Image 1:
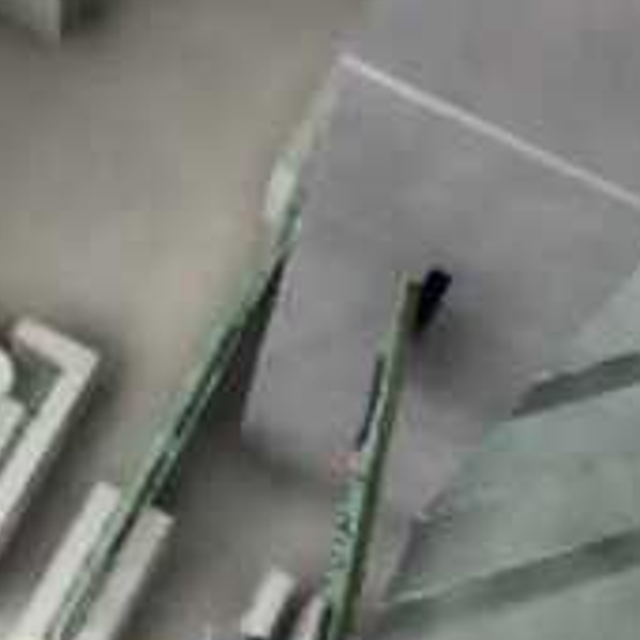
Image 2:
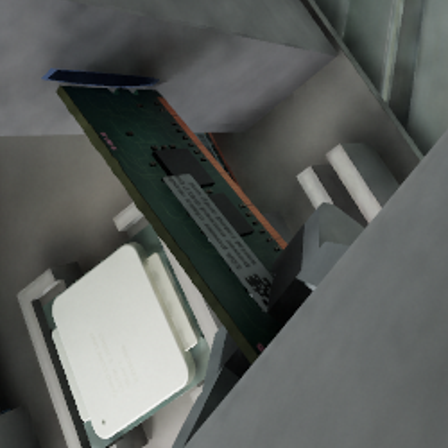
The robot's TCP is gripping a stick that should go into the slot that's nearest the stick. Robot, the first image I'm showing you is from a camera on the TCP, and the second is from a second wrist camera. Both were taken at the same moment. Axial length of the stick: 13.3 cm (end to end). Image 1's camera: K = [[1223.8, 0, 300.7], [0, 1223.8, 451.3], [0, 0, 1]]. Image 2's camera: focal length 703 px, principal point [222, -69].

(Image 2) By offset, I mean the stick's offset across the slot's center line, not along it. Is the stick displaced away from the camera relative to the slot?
Yes

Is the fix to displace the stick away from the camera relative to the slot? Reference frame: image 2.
No

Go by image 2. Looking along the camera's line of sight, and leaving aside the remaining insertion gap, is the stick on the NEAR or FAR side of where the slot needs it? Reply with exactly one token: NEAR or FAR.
FAR

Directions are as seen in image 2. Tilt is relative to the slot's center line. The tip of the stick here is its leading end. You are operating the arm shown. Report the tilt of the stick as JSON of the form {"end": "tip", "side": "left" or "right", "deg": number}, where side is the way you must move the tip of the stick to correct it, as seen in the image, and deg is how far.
{"end": "tip", "side": "right", "deg": 10}

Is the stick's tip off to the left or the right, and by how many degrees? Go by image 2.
The left, 10°

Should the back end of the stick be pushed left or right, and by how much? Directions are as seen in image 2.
Left, 10°

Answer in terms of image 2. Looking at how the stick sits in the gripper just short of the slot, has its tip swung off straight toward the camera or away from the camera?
Its tip has swung 8° away from the camera.

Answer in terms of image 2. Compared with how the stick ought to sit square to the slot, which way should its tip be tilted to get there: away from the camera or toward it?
Toward it

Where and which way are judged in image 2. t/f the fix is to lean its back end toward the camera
false
